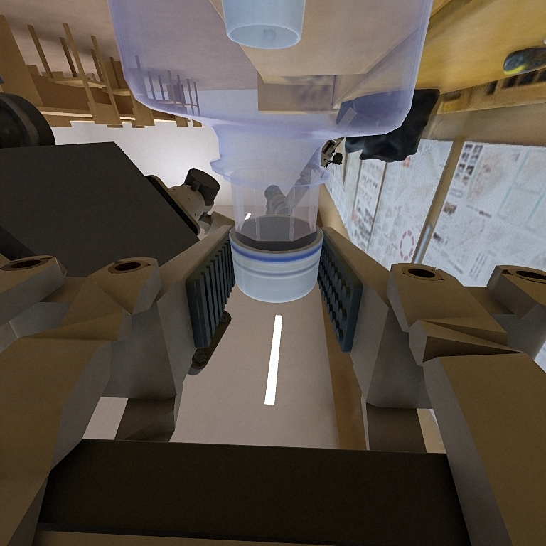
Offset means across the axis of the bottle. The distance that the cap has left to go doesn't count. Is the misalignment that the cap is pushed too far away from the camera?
Yes
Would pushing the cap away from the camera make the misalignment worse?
Yes
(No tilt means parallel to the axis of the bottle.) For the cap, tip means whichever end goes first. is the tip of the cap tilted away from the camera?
no
